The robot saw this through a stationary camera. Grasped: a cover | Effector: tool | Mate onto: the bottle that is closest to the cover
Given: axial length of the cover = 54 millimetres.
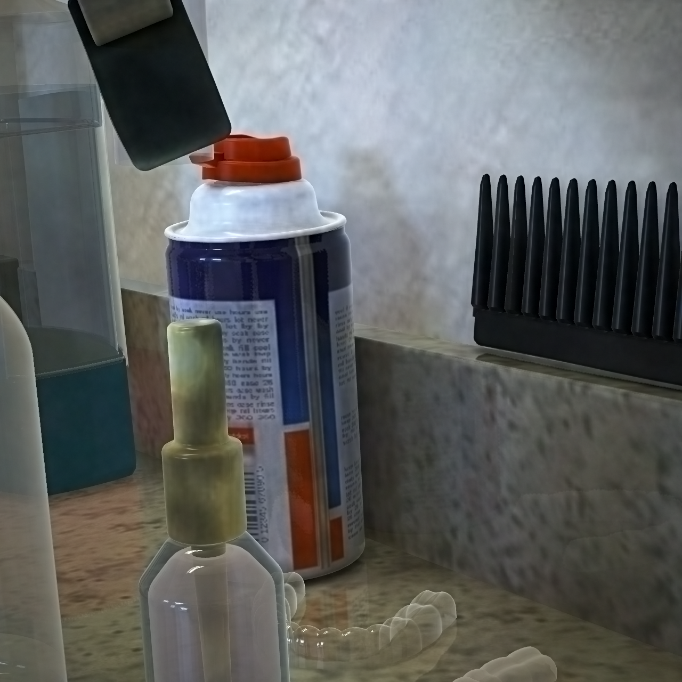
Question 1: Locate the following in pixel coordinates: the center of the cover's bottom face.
(164, 160)

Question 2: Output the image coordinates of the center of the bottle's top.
(193, 322)

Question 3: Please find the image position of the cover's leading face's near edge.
(164, 165)

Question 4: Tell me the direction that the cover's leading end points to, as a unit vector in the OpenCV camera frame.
[0.04, 0.98, 0.21]

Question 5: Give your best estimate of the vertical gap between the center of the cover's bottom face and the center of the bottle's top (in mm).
35.8 mm

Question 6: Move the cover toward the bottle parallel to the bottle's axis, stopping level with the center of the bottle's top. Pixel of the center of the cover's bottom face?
(178, 325)

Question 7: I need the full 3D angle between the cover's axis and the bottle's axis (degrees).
1°
